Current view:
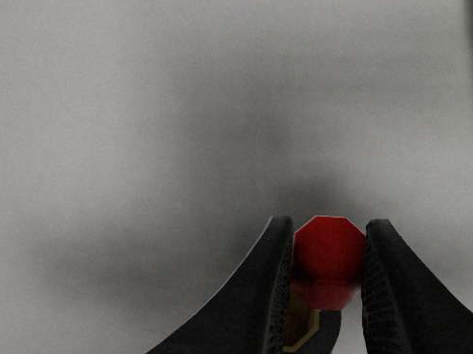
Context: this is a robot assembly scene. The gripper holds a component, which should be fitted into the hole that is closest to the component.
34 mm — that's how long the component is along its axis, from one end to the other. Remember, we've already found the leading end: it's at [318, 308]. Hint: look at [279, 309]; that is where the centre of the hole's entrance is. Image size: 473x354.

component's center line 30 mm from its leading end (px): [329, 256]
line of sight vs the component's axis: 22 degrees
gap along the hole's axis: 15 mm
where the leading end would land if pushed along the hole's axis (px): [312, 328]
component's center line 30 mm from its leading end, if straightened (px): [332, 255]

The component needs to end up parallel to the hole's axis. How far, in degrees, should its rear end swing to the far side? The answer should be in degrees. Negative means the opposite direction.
1

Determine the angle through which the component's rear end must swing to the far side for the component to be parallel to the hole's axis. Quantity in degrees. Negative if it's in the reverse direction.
1

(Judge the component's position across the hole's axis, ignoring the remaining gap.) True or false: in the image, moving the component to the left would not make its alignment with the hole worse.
True

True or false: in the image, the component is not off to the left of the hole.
True

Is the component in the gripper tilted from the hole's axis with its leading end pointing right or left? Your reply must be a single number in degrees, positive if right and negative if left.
1

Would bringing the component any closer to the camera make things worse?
Yes

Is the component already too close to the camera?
Yes
